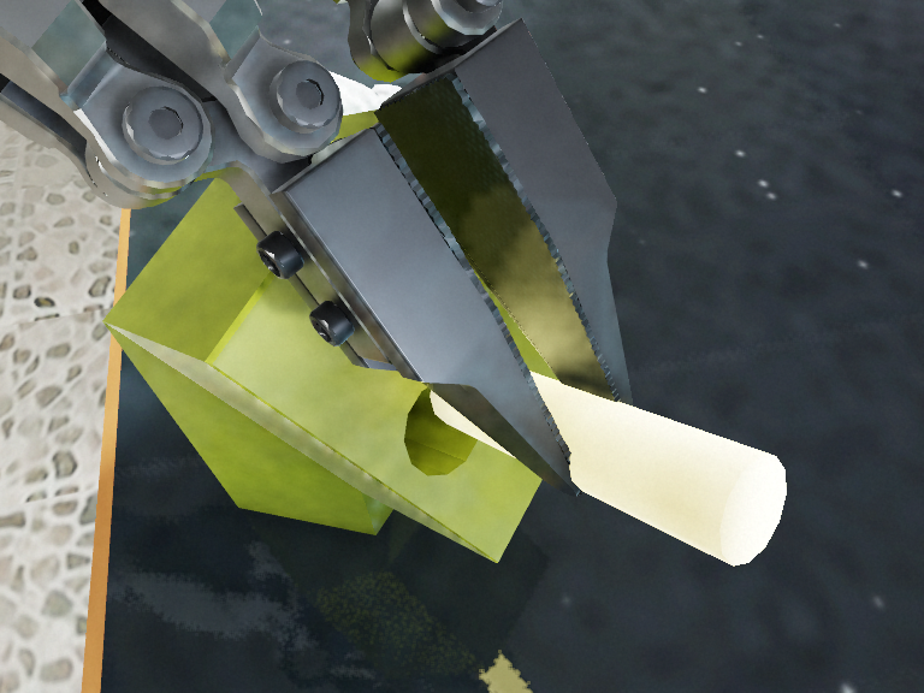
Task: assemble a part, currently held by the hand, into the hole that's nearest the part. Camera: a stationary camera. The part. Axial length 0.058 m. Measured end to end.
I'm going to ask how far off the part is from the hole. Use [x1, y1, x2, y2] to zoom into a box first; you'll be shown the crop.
[250, 80, 720, 550]
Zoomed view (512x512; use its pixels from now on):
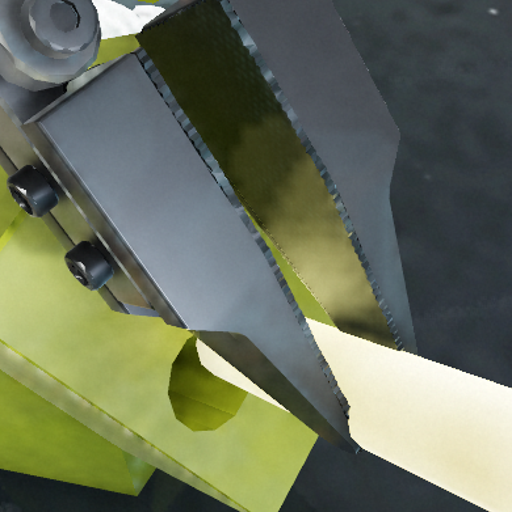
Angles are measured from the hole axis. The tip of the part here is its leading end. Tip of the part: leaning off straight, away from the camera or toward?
Away
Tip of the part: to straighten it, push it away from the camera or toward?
Toward
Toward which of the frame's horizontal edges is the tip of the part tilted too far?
Toward the top edge
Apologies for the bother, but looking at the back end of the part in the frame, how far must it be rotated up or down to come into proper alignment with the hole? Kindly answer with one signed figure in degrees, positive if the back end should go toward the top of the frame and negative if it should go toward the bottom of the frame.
+5°
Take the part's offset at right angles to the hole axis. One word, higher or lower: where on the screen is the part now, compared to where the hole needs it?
higher
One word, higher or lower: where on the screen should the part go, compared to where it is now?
lower
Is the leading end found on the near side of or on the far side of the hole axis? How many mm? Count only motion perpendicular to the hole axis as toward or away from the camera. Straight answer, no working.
near side, 5.3 mm
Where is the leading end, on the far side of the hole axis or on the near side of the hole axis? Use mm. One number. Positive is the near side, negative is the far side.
5.3
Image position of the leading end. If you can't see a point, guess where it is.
(230, 336)
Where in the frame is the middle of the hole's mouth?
(212, 378)
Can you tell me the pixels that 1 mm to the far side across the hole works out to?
4.2
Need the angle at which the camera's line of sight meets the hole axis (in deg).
43°
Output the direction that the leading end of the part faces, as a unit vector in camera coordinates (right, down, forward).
[-0.60, -0.21, 0.77]
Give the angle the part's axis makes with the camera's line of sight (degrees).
41°
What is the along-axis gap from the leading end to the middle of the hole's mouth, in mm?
7.0 mm
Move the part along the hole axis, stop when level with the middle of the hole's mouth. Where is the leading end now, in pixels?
(204, 328)
